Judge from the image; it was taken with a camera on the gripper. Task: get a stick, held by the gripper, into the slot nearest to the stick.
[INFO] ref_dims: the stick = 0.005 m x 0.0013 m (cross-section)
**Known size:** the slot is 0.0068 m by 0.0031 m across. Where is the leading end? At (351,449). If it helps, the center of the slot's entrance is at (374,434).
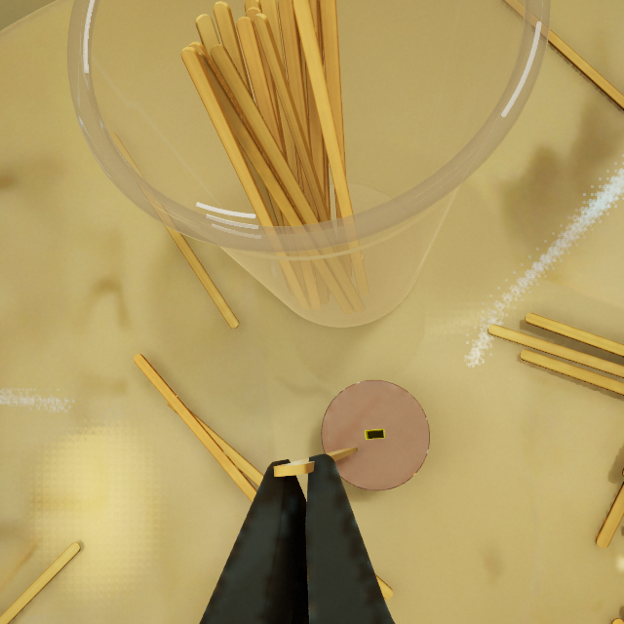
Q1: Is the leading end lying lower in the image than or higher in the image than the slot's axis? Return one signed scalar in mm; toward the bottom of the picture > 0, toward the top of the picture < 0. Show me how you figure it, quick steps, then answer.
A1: Leading end at (351,449), slot at (374,434)
Gap along the axis ≈ 1.4 mm
Pushed straight in, it lands at (351,449)
Its miss has a component of 15.6 px toward the bottom of the picture
Scale that way ≈ 2.74 px/mm
Offset = 15.6 / 2.74 = 5.7 mm
Answer: 5.7
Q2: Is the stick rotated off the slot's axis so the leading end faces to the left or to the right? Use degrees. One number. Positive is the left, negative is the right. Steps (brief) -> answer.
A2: Leading end at (351,449)
50 mm back along its center line: (340,453)
If it were straight, that would be at (342,453)
The difference has a component of 2.3 px to the left
At about 3.53 px/mm, that's 2.3 / 3.53 = 0.7 mm
Its tail end leans asin(0.7 / 50) = 1° that way, so its leading end points to the right
Answer: -1
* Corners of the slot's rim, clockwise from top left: (365,430), (383,429), (384,437), (366,439)
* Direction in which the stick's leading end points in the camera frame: [0.13, 0.22, 0.97]
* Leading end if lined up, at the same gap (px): (374,434)
